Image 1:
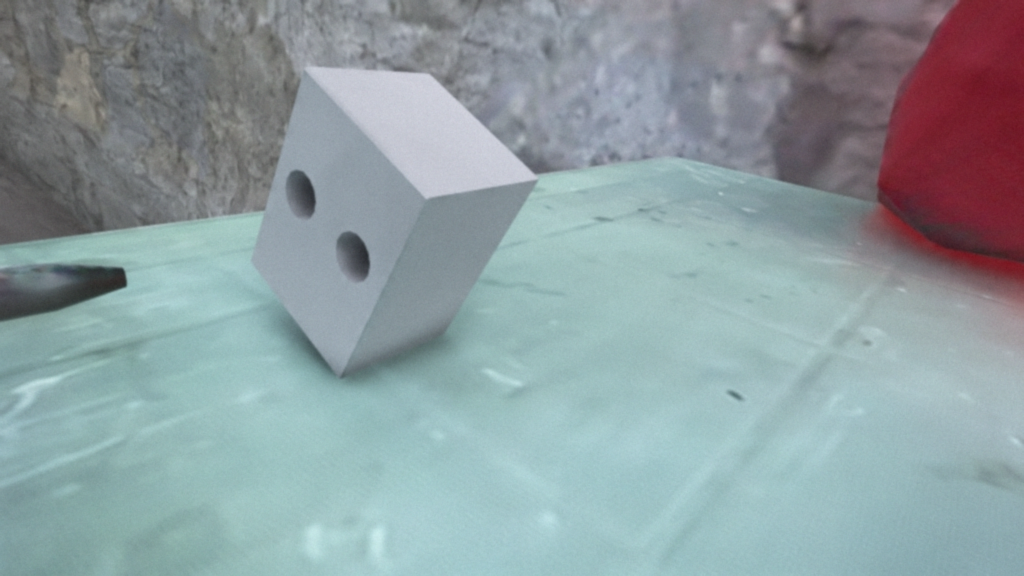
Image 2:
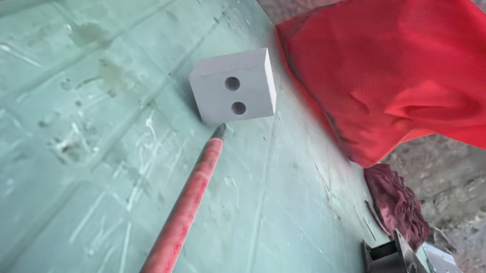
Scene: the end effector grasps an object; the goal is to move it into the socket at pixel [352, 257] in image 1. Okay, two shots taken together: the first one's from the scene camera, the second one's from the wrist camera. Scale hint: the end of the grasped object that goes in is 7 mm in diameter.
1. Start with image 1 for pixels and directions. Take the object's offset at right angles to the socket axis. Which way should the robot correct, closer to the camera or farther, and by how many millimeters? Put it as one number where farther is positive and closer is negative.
-7.2 mm

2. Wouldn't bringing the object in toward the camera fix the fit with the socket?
Yes

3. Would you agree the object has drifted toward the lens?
No

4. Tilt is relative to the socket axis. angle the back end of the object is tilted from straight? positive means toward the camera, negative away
-5°

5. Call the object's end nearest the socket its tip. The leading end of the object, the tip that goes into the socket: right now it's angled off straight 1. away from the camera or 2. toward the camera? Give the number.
2

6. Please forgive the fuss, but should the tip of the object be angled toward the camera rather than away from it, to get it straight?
No

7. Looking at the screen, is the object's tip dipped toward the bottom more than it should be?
Yes

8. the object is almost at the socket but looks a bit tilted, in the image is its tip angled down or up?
its tip is angled down.

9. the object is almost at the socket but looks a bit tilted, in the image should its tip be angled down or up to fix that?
its tip should be angled up.

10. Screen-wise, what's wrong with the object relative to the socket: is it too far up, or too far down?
It's too far up on the screen.
